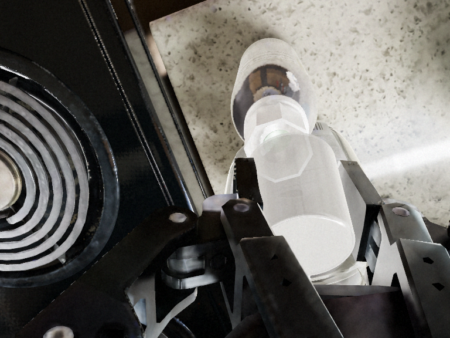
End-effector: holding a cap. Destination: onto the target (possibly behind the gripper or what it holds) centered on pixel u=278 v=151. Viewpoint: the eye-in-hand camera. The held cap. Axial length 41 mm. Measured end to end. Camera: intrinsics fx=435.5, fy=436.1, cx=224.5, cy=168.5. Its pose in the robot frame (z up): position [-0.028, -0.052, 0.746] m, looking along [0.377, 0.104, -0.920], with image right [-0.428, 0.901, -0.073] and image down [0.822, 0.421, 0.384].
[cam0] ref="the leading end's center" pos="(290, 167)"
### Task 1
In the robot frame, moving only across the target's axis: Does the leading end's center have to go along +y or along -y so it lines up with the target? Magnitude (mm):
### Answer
-y, 4.6 mm
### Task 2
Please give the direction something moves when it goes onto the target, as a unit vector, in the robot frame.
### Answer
[0.00, 0.00, -1.00]
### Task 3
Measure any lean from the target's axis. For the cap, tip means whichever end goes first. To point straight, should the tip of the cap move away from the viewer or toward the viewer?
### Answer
away
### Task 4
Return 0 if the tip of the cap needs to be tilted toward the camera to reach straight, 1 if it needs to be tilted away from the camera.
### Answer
1
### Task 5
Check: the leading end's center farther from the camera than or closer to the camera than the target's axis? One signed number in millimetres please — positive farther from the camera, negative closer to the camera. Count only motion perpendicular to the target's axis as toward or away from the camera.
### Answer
+2.1
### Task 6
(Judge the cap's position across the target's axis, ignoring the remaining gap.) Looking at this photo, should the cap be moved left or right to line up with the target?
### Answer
It should be moved left.
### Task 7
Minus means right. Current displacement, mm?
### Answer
-4.2 mm
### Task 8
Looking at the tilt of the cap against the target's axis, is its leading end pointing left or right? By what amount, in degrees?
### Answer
Left, 1°
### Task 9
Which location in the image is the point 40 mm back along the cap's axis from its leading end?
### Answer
(305, 246)
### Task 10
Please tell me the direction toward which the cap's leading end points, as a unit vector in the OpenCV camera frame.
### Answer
[-0.01, -0.66, 0.75]
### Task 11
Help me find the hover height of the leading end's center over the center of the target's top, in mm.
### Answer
15.6 mm
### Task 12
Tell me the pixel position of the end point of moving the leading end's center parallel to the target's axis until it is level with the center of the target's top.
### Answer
(288, 154)
